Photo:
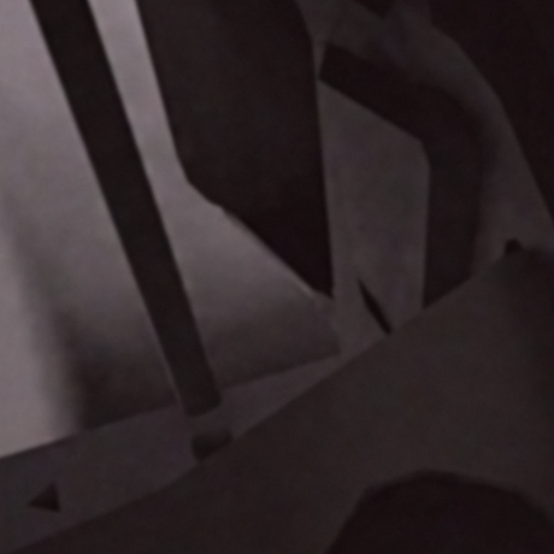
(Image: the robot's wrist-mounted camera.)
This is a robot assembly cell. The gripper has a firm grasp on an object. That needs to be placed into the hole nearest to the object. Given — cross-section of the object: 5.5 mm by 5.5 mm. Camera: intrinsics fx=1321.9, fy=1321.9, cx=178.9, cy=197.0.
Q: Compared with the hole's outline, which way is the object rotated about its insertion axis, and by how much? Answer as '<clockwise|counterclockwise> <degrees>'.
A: counterclockwise 6

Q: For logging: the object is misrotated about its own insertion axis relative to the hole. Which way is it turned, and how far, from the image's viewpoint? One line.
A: counterclockwise 6 degrees

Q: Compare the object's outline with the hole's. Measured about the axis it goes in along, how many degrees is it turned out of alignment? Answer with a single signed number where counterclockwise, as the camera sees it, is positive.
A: +6 degrees
